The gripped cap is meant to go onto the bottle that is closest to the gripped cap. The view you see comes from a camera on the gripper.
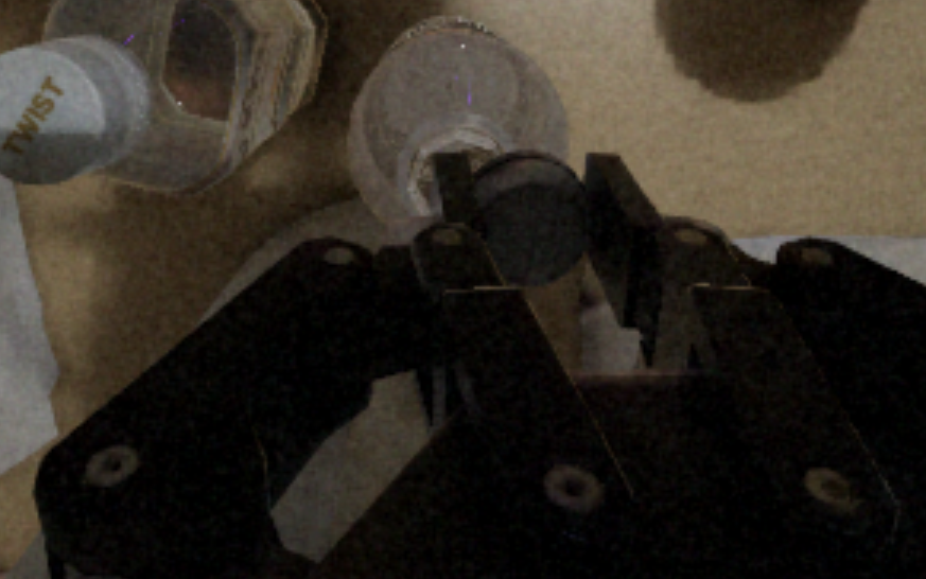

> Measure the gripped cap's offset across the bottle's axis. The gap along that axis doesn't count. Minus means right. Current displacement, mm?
-11.9 mm

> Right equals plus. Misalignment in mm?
11.9 mm

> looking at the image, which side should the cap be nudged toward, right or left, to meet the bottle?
left

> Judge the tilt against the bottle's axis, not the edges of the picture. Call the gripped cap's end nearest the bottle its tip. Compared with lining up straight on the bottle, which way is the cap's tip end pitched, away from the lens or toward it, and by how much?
Toward the lens, 11°

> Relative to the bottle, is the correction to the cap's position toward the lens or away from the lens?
Toward the lens

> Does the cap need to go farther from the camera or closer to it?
Closer to the camera, by 8.4 mm.

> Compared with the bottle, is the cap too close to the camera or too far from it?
Too far
